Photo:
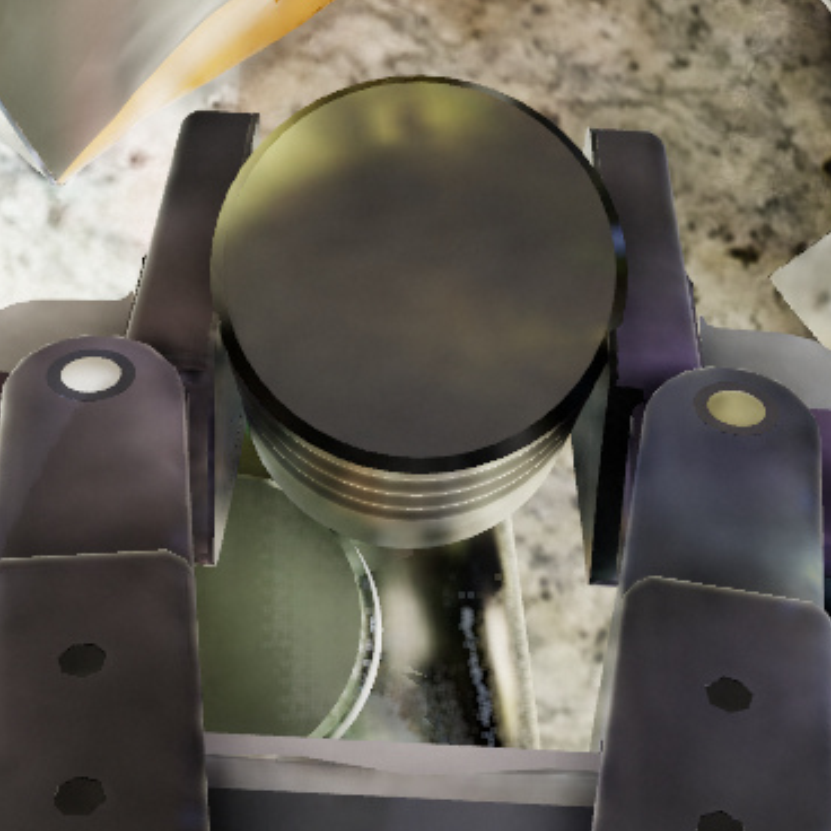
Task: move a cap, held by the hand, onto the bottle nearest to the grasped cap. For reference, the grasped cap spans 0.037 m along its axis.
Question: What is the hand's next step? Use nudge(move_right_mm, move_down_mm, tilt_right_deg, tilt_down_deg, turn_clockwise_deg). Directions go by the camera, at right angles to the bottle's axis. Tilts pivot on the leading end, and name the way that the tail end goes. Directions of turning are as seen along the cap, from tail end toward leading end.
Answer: nudge(-18.0, 21.5, 0, 4, 0)
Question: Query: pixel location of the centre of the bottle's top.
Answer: (214, 620)
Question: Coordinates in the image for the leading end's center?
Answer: (409, 383)
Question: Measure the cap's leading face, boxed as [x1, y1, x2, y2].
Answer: [244, 227, 572, 547]
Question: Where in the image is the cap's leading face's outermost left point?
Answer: (243, 382)
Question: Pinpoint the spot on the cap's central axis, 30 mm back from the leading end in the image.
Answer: (417, 292)
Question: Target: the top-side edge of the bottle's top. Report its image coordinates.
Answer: (218, 473)
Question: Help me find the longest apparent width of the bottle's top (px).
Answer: 302 px
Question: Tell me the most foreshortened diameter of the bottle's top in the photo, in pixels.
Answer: 290 px
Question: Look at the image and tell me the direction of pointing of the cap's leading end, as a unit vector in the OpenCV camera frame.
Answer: [-0.03, 0.29, 0.96]
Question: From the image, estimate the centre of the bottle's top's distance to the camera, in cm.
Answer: 17.2 cm
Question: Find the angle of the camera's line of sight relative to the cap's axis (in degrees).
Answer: 14°
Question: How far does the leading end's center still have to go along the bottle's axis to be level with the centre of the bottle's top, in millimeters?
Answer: Can't tell exactly from nearly end-on: probably 0 to 18 mm. A side view would settle it.
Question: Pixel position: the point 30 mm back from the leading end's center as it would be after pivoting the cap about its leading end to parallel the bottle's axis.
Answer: (420, 315)
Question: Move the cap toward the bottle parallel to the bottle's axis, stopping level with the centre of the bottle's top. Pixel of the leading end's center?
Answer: (407, 395)
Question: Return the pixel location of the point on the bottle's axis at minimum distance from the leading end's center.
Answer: (209, 617)
